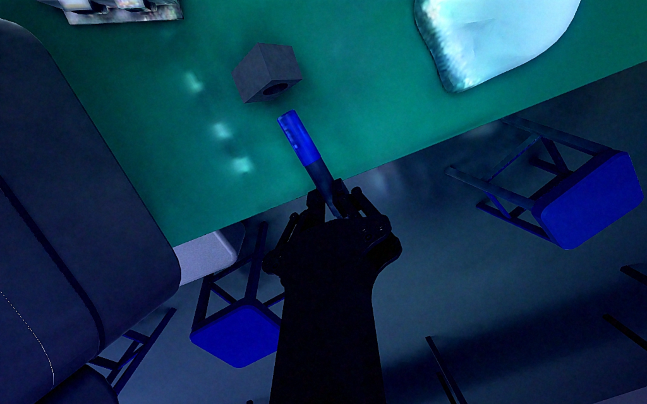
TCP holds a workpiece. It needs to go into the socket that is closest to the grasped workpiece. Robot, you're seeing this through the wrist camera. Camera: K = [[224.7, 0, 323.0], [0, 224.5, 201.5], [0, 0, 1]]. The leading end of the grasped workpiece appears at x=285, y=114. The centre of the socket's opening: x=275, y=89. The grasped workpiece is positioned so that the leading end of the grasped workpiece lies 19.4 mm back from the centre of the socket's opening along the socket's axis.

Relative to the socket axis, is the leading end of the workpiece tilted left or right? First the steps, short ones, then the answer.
Leading end at x=285, y=114
50 mm back along its center line: x=316, y=168
If it were straight, that would be at x=307, y=174
The difference has a component of 10.6 px right
At about 1.18 px/mm, that's 10.6 / 1.18 = 9.0 mm
Its back end leans asin(9.0 / 50) = 10° that way, so its leading end points left
Answer: Left

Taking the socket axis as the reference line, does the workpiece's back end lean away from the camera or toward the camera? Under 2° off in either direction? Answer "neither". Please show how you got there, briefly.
If it were straight, the workpiece would be seen about 80° from end-on
It's seen about 86° from end-on
Its back end leans 86 - 80 = 6° away from the camera, so its leading end points toward the camera
Answer: Away

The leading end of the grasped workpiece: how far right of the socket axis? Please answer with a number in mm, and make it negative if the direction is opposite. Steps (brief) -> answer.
Leading end at x=285, y=114, socket at x=275, y=89
Gap along the axis ≈ 19.4 mm
Pushed straight in, it lands at x=275, y=88
Its miss has a component of 0.4 px right
Scale that way ≈ 1.31 px/mm
Offset = 0.4 / 1.31 = 0.3 mm
Answer: 0.3
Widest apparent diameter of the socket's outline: 27 px
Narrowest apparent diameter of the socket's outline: 8 px
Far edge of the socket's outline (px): x=276, y=92
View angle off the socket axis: 75°
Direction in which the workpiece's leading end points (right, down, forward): [-0.49, -0.81, -0.33]
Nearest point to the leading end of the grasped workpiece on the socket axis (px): x=284, y=114
